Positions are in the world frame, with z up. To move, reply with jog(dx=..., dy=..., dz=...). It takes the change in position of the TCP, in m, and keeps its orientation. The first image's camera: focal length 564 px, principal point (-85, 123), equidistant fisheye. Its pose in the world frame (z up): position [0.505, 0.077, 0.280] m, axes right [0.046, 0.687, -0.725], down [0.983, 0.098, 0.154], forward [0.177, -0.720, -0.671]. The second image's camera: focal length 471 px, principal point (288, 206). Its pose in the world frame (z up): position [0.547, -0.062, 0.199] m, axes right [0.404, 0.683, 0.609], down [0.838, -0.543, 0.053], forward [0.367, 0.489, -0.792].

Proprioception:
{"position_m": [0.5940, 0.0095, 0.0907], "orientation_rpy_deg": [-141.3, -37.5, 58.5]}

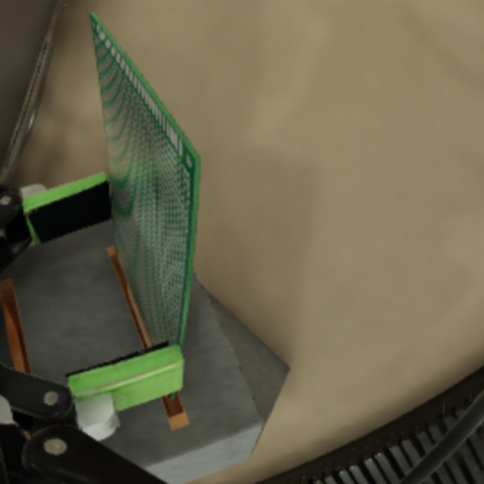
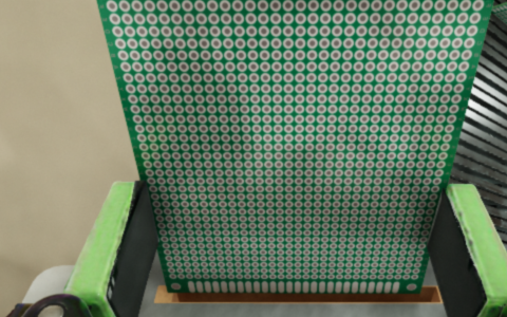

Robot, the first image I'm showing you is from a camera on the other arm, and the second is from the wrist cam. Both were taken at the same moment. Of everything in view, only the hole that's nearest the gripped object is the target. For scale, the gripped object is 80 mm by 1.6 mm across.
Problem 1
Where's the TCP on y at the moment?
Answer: 0.0095
